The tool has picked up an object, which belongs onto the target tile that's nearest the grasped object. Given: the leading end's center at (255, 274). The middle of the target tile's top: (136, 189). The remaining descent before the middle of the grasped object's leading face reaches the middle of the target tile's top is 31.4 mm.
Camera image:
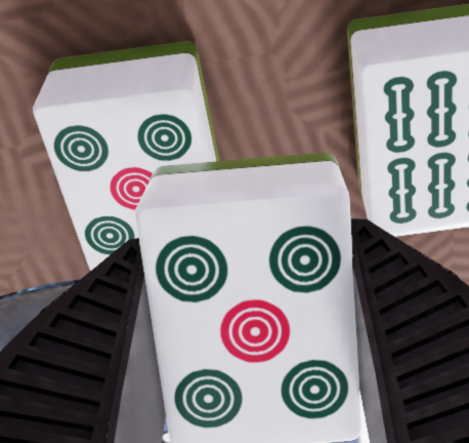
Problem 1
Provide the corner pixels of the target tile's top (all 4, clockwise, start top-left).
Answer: (27, 105), (191, 84), (228, 260), (90, 277)
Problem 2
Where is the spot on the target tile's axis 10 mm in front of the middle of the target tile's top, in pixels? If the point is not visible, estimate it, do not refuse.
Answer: (131, 214)
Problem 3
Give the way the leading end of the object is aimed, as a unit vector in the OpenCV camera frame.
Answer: [-0.04, -0.33, 0.94]
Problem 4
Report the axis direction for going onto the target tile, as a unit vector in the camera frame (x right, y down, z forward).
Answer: [-0.06, -0.59, 0.80]
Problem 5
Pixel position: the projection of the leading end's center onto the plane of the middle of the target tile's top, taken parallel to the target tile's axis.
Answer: (252, 188)
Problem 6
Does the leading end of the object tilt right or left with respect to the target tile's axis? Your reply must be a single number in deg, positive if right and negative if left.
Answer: 4
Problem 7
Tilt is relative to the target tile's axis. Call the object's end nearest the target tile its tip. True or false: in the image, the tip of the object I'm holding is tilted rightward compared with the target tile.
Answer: True
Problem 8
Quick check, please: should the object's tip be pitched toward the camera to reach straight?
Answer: Yes
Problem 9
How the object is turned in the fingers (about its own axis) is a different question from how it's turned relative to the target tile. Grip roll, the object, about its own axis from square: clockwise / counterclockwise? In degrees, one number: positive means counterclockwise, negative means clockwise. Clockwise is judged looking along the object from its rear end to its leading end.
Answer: -1
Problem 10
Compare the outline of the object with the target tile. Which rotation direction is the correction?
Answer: Counterclockwise
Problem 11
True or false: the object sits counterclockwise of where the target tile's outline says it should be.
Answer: False.
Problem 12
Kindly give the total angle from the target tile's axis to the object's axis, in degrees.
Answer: 18
